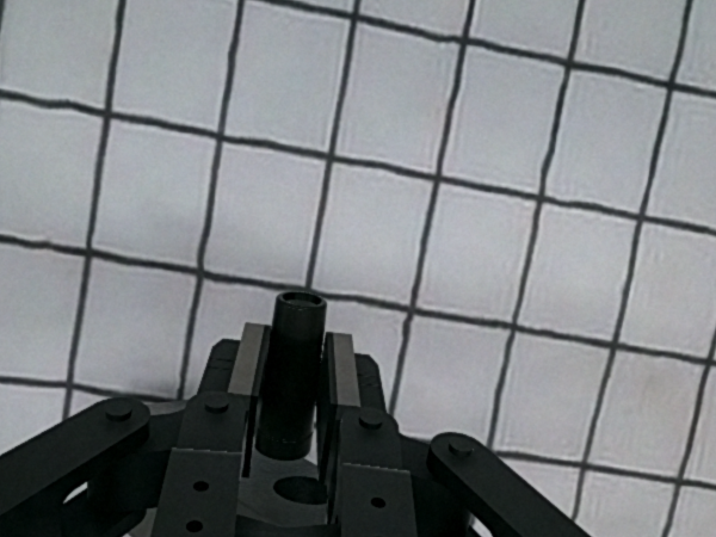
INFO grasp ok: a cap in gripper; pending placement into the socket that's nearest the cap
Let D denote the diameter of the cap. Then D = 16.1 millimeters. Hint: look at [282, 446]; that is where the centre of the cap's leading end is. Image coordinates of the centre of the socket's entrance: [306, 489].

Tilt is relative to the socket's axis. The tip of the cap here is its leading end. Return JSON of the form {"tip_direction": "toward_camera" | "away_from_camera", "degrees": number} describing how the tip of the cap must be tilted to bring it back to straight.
{"tip_direction": "toward_camera", "degrees": 10}
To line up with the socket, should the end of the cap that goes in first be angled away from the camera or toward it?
toward
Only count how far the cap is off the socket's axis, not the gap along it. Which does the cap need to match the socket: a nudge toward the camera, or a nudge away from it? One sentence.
It needs a nudge toward the camera.
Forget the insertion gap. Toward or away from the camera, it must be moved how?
Toward the camera
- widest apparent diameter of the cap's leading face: 58 px
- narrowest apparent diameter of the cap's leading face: 30 px
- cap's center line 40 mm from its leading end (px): [300, 311]
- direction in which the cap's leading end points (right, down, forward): [-0.14, 0.94, 0.30]
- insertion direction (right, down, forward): [-0.14, 0.98, 0.12]
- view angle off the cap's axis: 60°
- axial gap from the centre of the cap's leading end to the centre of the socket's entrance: 7.4 mm
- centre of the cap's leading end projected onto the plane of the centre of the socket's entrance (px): [278, 471]
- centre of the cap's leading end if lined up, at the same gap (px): [310, 463]
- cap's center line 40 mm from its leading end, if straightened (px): [300, 305]
